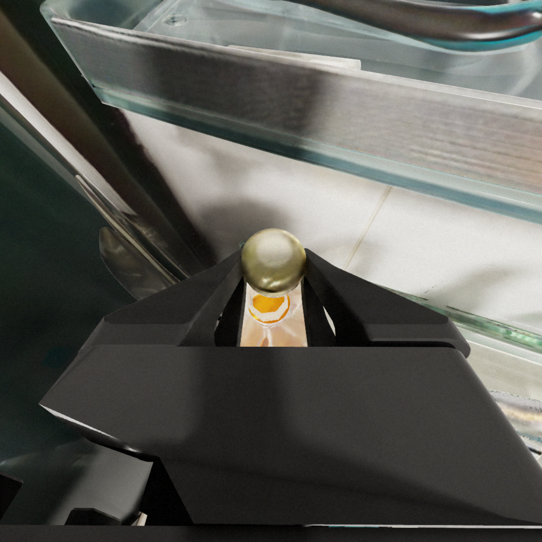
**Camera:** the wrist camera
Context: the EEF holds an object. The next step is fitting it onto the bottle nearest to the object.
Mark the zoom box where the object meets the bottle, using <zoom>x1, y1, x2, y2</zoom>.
<zoom>220, 220, 340, 340</zoom>
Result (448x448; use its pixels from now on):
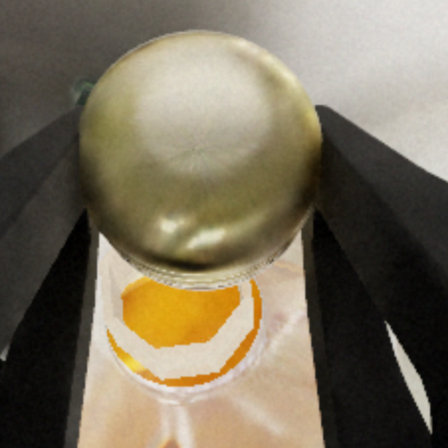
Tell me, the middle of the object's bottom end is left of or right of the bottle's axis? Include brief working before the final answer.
Bottom at (200, 180), bottle at (175, 280)
Gap along the axis ≈ 19.4 mm
Pushed straight on, it lands at (207, 233)
Its miss has a component of 39.1 px right
Scale that way ≈ 6.73 px/mm
Offset = 39.1 / 6.73 = 5.8 mm
Answer: right
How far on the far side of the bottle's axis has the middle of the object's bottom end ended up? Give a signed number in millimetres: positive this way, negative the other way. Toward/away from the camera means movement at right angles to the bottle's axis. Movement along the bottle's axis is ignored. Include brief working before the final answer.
Bottom at (200, 180), bottle at (175, 280)
Gap along the axis ≈ 19.4 mm
Pushed straight on, it lands at (207, 233)
Its miss has a component of 40.7 px away from the camera
Scale that way ≈ 6.36 px/mm
Offset = 40.7 / 6.36 = 6.4 mm
Answer: 6.4
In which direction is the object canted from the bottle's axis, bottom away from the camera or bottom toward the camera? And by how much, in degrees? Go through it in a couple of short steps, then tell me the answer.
Bottom at (200, 180)
10 mm back along its center line: (202, 165)
If it were straight, that would be at (196, 146)
The difference has a component of 18.9 px toward the camera
At about 7.51 px/mm, that's 18.9 / 7.51 = 2.5 mm
Its rear end leans asin(2.5 / 10) = 14° that way, so its bottom points away from the camera
Answer: away, 14°
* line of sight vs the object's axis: 10°
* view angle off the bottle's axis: 18°
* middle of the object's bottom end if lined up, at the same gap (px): (164, 233)
